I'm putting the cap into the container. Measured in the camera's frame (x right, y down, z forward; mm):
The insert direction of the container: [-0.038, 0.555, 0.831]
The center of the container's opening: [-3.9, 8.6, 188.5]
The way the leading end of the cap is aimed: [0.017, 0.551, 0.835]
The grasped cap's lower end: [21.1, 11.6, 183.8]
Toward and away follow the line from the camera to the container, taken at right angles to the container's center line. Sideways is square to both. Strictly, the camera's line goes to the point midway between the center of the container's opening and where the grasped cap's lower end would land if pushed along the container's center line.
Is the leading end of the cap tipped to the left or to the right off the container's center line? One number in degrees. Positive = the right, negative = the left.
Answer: 3

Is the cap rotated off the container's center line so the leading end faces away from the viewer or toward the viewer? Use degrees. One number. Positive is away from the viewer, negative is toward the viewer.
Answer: 1

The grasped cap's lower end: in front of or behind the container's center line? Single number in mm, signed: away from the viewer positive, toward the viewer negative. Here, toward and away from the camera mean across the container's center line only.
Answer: -1

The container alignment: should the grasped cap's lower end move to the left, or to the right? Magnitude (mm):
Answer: left, 25 mm
